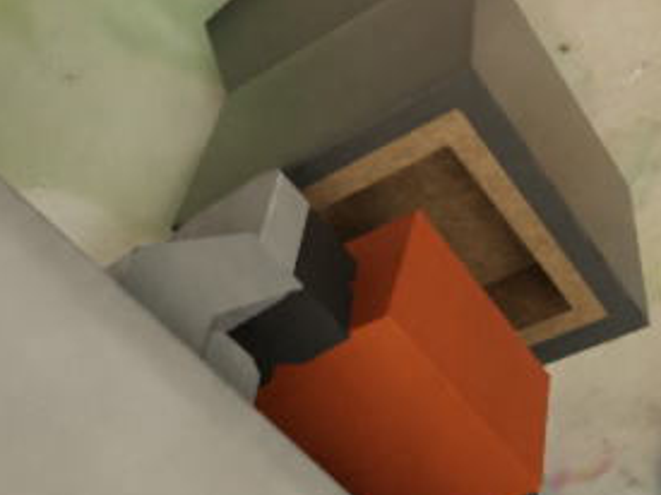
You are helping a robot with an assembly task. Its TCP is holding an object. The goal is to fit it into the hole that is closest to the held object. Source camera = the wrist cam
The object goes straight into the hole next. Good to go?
Not yet. Swing the object's tail end 6 degrees to the right and 3 degrees away from the viewer, pivoting on its leading end. Move the object 1.7 mm to the right and 5.6 mm away from the viewer. Then slide it straight in.
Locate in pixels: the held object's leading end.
[398, 314]
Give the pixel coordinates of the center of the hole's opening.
[415, 279]
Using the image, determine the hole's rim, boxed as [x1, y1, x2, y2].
[246, 144, 574, 382]
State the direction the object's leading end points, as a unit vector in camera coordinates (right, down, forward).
[0.11, -0.67, 0.74]
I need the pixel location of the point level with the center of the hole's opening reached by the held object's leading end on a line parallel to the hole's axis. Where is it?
[406, 251]
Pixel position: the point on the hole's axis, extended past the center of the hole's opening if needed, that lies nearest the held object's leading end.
[407, 342]
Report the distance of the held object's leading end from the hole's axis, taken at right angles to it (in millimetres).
5.9 mm
